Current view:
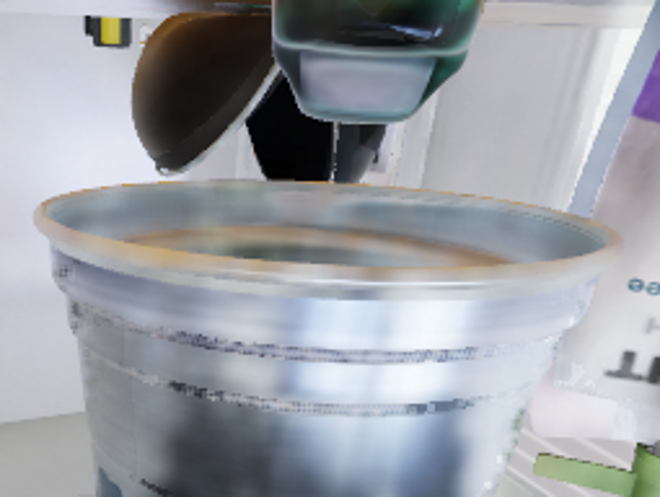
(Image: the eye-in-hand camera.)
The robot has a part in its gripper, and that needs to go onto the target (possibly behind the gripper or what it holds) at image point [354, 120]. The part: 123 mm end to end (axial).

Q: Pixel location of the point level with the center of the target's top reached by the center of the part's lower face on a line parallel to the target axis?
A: [323, 117]

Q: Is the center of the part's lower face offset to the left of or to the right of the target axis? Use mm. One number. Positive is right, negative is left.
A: -5.0

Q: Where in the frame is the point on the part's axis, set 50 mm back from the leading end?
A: [285, 462]

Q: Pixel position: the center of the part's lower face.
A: [312, 208]

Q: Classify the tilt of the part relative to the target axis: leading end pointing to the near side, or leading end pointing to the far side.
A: far side

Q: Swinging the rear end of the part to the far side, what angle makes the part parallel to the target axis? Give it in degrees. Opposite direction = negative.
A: 3

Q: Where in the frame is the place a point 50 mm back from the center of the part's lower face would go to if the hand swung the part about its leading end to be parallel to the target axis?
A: [281, 455]

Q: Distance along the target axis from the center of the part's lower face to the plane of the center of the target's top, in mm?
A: 14.5 mm

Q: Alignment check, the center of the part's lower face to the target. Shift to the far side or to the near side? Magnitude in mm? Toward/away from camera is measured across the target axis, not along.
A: Unclear from this view: probably between 12.0 mm to the near side and 7.0 mm to the far side. A closer look or another angle would help.

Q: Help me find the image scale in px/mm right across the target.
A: 6.3

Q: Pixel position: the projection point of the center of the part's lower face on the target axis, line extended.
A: [341, 212]
